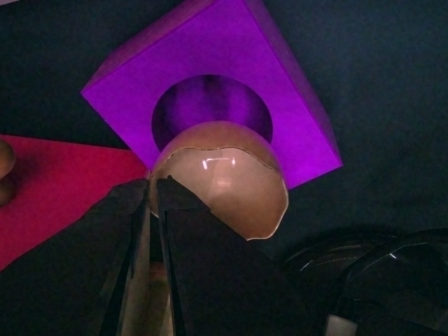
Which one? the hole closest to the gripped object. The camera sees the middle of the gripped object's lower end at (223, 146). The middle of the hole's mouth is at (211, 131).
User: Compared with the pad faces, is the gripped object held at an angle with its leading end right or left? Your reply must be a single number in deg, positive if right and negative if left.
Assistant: 10

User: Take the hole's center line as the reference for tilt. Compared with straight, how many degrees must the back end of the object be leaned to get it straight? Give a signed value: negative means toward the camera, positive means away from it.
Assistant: -5°

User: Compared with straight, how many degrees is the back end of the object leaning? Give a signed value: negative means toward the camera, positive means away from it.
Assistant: +5°

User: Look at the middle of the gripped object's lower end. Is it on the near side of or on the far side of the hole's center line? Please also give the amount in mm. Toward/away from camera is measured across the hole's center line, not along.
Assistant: 4 mm to the far side

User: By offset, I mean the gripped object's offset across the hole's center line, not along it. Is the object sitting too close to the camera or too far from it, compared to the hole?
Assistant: Too far

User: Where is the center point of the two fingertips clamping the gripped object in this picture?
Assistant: (152, 184)

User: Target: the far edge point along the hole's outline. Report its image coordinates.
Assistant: (205, 179)

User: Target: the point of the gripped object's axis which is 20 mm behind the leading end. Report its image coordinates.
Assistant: (219, 182)

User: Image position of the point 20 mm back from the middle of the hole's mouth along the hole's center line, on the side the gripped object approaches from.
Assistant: (206, 162)

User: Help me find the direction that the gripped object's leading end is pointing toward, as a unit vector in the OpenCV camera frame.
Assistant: [0.07, -0.64, 0.76]

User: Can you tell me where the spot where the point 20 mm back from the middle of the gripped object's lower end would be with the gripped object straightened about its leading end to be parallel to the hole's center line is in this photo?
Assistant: (220, 179)

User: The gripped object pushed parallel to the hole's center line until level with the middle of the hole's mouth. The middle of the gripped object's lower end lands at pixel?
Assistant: (224, 143)
